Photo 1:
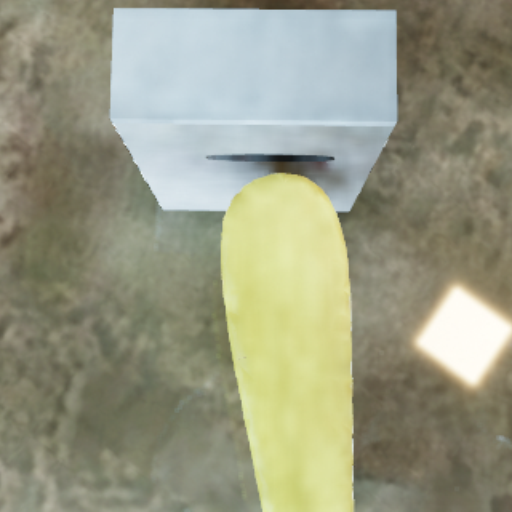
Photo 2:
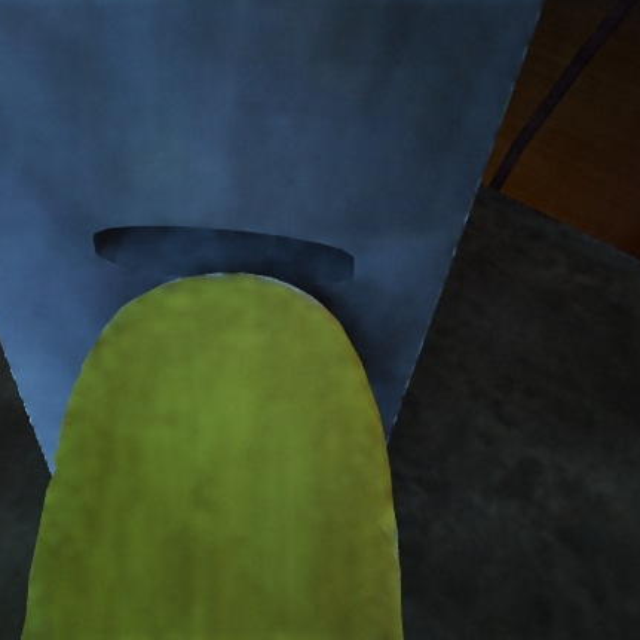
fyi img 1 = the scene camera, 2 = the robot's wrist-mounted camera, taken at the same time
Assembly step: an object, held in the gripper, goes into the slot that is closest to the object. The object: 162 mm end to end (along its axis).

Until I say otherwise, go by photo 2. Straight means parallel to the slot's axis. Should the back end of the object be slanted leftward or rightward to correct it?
It should be slanted leftward.

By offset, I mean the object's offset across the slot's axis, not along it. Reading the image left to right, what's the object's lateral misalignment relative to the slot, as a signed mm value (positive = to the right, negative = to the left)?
+0.7 mm
